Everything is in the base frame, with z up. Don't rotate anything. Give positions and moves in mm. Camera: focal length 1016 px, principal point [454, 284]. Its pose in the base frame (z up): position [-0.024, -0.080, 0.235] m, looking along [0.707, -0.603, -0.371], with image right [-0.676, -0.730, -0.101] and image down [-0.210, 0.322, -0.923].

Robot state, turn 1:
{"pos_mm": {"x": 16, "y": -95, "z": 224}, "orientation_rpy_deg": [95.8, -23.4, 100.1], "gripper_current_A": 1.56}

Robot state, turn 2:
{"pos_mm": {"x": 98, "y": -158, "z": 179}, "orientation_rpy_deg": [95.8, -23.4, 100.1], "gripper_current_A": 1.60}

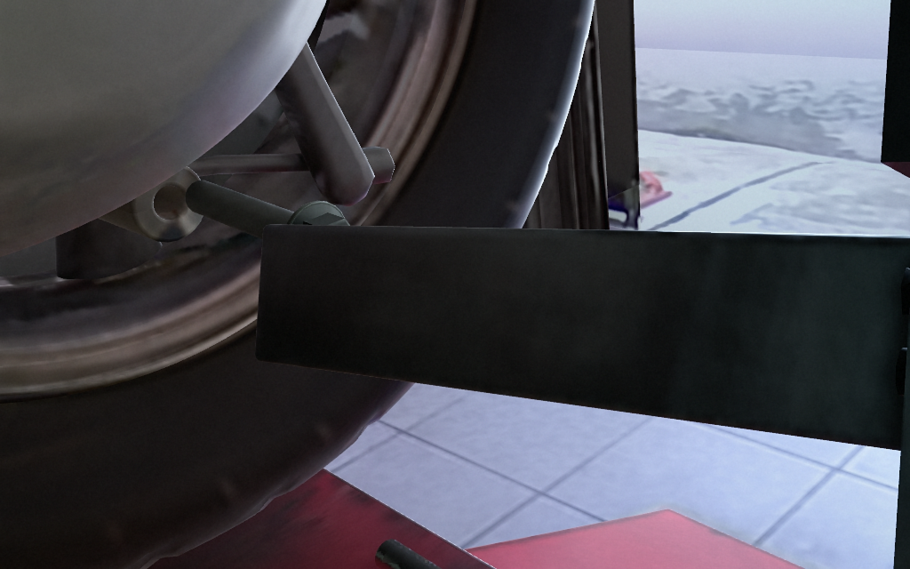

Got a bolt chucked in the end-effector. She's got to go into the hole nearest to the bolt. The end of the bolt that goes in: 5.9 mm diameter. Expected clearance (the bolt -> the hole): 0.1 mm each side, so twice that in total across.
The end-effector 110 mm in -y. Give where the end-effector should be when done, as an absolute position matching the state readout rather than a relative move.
{"x": 98, "y": -268, "z": 179}
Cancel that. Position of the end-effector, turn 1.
{"x": 16, "y": -95, "z": 224}
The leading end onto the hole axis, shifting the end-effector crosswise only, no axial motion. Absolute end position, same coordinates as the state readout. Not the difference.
{"x": 98, "y": -158, "z": 176}
